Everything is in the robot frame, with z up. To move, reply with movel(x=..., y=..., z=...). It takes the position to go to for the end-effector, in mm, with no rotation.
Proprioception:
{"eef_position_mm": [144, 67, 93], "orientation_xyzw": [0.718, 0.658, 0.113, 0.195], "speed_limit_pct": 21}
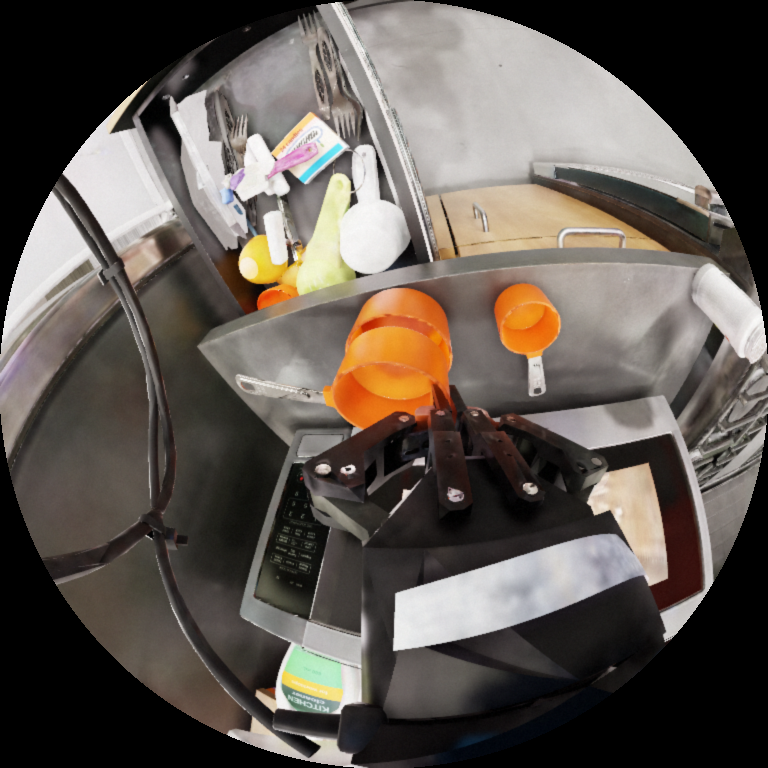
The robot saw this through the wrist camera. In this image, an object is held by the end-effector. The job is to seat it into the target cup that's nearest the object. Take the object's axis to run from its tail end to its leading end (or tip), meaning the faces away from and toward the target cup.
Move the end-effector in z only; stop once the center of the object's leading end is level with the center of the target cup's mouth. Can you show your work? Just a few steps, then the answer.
Now at [144, 67, 93]
Move by [0, 0, -28]
x: 144 + 0 = 144
y: 67 + 0 = 67
z: 93 - 28 = 65
Answer: movel(x=144, y=67, z=65)

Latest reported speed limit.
21%

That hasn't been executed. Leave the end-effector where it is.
movel(x=144, y=67, z=93)
